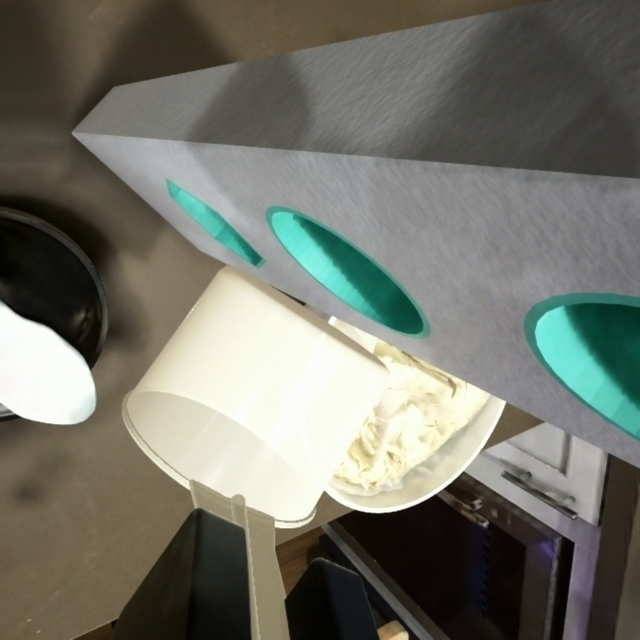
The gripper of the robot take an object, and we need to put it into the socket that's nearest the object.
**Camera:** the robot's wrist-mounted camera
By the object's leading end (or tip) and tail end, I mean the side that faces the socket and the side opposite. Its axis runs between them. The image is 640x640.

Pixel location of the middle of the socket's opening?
(345, 276)
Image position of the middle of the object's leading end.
(311, 315)
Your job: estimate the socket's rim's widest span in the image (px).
189
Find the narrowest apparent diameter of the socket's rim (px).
48
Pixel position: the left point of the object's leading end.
(229, 262)
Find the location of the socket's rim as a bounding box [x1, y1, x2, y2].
[272, 212, 423, 334]
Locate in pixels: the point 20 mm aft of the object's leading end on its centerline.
(262, 390)
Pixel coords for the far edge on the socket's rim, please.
(332, 292)
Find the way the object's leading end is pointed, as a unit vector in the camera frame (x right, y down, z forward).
[0.55, -0.84, -0.05]
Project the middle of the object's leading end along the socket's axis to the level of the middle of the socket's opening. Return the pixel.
(351, 264)
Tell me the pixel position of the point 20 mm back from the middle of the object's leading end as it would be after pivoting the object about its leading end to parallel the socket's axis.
(254, 387)
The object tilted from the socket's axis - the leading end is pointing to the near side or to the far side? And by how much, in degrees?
11° to the near side
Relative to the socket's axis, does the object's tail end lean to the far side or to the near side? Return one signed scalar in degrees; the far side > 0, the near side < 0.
11
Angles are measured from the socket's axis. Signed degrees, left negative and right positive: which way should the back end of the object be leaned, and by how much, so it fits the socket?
-5°
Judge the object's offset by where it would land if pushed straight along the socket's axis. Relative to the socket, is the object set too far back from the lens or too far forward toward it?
Too far forward toward the lens, 12.5 mm.
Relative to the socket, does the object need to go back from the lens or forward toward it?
Back from the lens, 12.5 mm.
